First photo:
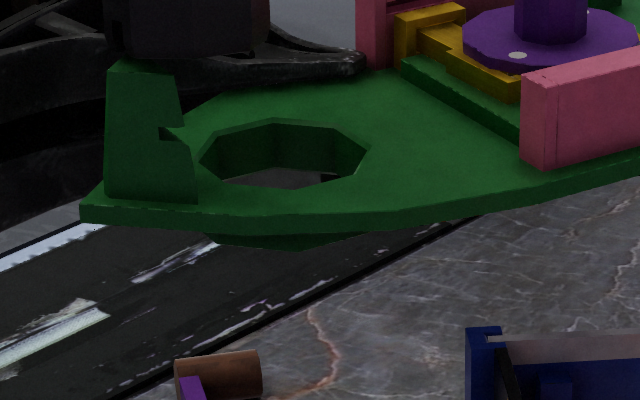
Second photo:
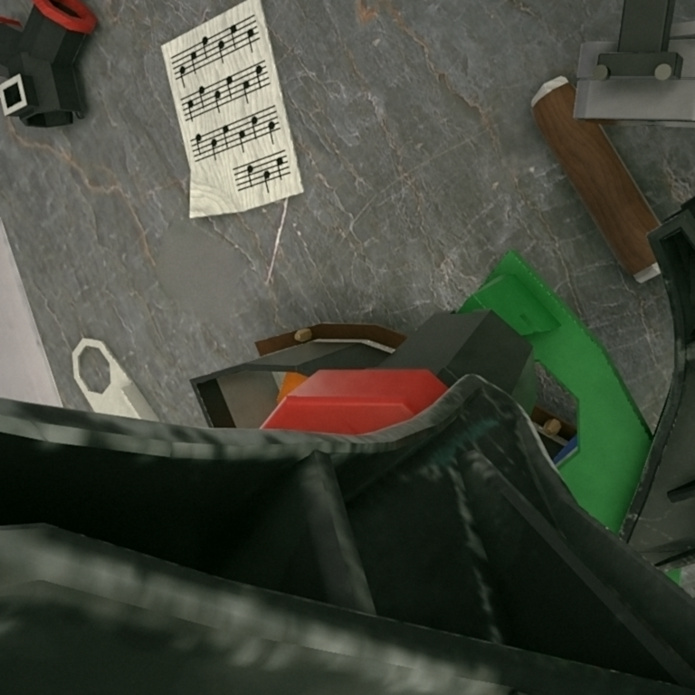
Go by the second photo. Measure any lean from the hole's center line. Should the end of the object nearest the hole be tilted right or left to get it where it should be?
right
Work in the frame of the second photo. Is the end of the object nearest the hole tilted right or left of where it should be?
left
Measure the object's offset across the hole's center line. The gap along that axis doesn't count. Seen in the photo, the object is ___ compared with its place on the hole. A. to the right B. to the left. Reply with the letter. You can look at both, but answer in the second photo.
B
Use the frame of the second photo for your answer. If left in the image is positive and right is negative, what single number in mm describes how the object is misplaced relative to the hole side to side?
+3.0 mm
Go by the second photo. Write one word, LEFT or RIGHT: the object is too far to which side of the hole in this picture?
LEFT
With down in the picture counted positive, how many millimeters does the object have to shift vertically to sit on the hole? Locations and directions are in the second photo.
28.0 mm
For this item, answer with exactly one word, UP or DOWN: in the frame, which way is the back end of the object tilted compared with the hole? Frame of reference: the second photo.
DOWN
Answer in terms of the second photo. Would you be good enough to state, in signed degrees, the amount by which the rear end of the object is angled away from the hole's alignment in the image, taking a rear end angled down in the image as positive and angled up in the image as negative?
+4.1°
